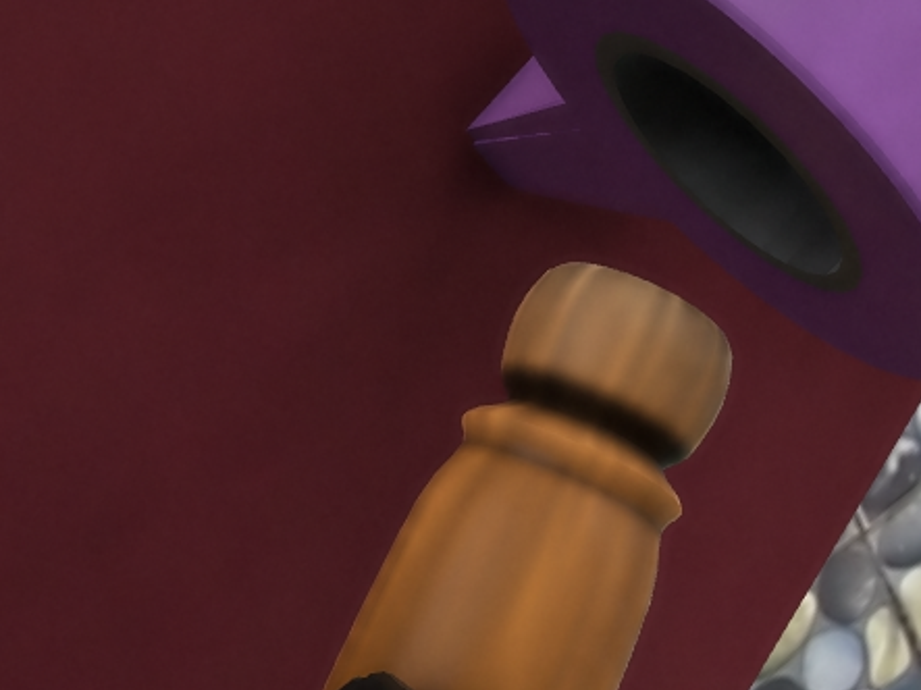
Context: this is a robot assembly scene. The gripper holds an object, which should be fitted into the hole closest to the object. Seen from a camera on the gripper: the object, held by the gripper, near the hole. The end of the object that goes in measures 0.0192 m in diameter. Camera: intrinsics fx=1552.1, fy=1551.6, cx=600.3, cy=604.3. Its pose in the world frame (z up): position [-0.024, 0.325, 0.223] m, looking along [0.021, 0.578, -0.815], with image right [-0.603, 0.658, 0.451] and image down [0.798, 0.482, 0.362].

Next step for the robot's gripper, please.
Swing the object's tail end 17° to the left and 7° further from the camera, pivoting on its leading end. Move the object 2.4 mm to the left and 4.7 mm nearer to the camera. Then push it straight in.
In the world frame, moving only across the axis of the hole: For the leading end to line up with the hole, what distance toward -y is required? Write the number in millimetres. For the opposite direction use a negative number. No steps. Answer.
4.4
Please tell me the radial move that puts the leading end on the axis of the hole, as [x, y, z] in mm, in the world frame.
[-0.4, -4.4, 3.0]
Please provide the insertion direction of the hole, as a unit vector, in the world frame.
[-0.99, 0.10, 0.00]
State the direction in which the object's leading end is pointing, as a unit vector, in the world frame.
[-0.97, -0.11, -0.24]
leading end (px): [643, 305]
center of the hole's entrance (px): [726, 168]
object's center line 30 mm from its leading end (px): [493, 639]
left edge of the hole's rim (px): [615, 61]
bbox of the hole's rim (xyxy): [614, 52, 842, 275]
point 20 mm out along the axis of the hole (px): [557, 355]
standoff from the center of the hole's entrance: 11.6 mm
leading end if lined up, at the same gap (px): [629, 276]
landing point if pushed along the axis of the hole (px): [736, 202]
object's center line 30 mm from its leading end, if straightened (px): [397, 578]
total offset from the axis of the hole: 5.3 mm
